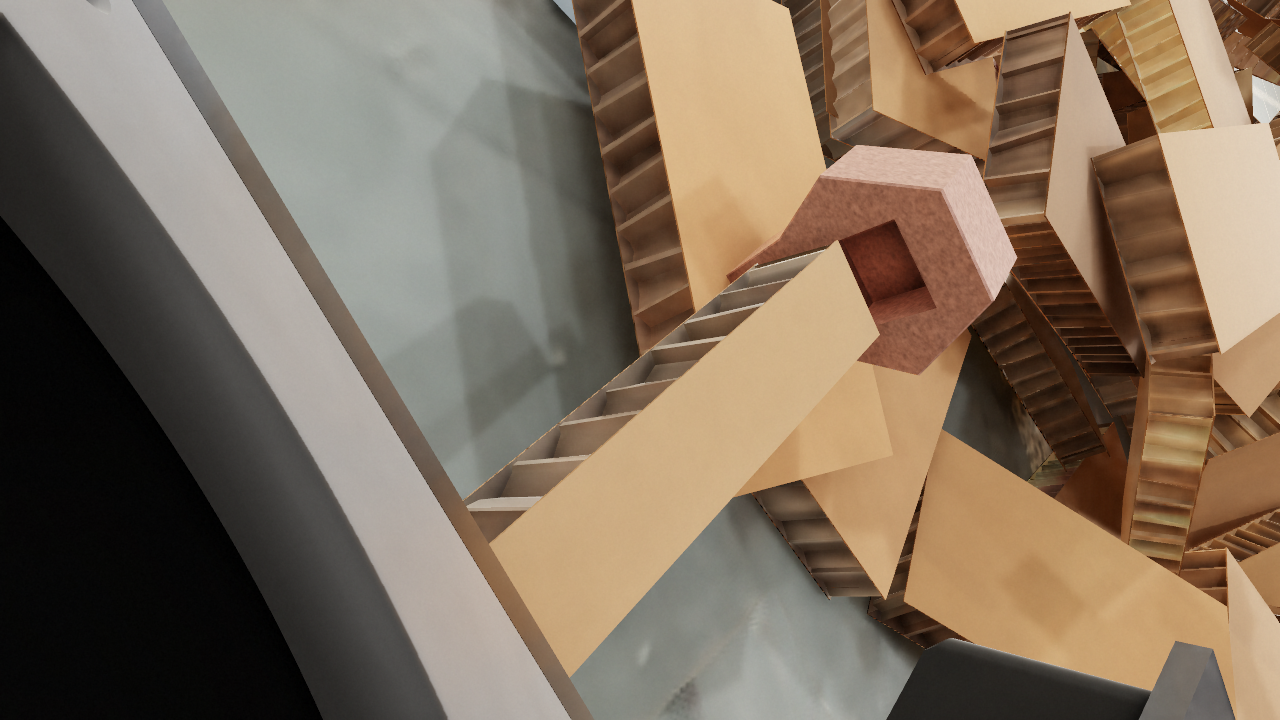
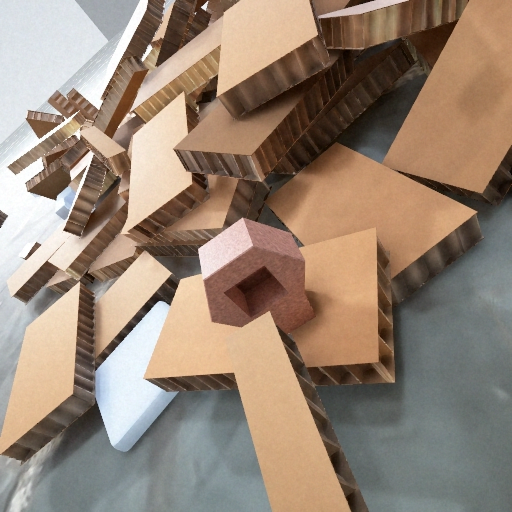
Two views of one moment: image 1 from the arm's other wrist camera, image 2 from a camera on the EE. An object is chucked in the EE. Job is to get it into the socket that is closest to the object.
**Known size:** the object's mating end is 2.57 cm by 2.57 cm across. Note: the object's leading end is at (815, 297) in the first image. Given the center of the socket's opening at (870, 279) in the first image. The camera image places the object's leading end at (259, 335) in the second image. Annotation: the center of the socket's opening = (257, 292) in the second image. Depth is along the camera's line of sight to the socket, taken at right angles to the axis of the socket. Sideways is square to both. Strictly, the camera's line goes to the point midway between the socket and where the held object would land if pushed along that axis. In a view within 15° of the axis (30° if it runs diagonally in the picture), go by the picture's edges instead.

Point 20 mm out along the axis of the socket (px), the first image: (843, 311)
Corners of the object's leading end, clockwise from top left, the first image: (756, 263), (837, 240), (879, 334), (796, 348)
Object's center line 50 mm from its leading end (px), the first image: (699, 406)
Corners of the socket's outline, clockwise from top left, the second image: (223, 292), (264, 265), (289, 293), (250, 317)
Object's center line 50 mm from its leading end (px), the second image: (294, 434)
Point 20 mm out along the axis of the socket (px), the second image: (265, 319)
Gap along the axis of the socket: 2.41 cm
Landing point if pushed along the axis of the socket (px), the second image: (249, 302)
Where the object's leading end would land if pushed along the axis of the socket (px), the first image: (850, 260)
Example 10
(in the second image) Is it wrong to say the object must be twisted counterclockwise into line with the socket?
No
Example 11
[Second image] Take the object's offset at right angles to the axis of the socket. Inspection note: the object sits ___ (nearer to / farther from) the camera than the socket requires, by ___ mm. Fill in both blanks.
Farther from, 5.2 mm
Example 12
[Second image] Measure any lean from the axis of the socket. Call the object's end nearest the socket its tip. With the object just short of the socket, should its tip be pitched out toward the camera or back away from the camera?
Back away from the camera
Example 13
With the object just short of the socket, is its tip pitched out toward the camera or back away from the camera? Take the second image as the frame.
Out toward the camera
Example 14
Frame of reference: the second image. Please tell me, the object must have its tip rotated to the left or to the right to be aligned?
To the right.
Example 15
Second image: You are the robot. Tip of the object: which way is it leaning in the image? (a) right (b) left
b
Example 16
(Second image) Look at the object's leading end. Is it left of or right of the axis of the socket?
Left
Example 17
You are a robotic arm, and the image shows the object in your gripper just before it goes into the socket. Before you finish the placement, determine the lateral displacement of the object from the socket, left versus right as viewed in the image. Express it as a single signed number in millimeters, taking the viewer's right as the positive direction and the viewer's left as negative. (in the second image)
-5.5 mm
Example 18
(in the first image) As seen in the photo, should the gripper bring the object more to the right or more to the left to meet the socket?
It should bring it more to the right.
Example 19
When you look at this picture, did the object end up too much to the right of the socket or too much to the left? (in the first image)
left
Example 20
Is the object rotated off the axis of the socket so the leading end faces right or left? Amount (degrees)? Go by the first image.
Right, 3°
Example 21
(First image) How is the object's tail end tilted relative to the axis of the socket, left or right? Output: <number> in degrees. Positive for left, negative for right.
3
